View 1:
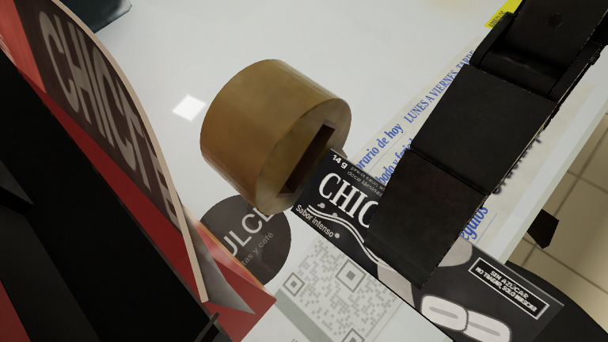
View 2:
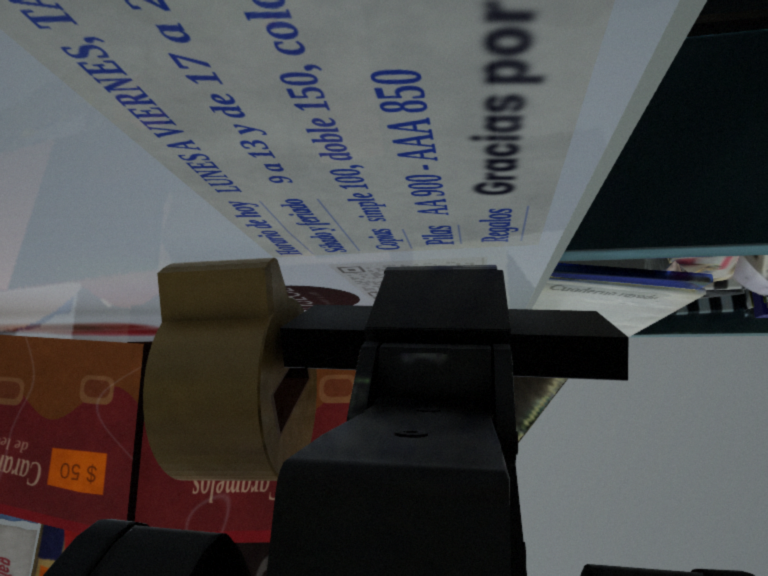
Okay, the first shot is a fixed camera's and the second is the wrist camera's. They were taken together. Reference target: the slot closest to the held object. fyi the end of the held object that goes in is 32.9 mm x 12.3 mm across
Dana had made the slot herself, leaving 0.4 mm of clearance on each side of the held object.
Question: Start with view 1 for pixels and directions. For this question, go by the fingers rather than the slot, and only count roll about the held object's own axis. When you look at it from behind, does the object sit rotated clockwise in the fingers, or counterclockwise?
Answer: clockwise
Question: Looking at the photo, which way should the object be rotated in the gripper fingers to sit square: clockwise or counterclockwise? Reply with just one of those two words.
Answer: counterclockwise
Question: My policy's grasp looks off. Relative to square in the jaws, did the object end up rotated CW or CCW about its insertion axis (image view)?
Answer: CW
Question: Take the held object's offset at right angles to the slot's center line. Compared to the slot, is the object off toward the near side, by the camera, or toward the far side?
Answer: Toward the far side, 16 mm.
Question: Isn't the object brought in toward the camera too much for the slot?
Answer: No
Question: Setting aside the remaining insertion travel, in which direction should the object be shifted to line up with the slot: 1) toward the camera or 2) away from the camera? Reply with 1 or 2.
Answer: 1
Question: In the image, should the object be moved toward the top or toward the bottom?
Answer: Top
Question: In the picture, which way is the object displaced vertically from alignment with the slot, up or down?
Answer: Down
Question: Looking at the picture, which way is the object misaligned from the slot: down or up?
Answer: Down
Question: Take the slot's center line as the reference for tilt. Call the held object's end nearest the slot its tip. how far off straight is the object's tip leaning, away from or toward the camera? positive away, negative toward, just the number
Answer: +3°
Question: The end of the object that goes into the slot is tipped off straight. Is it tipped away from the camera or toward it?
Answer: away
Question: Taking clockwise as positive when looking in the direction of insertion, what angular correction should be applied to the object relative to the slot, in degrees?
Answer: -9°
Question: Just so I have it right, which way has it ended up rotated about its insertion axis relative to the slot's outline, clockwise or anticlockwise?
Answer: Clockwise
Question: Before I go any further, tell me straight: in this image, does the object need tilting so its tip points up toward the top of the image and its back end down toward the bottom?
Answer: Yes
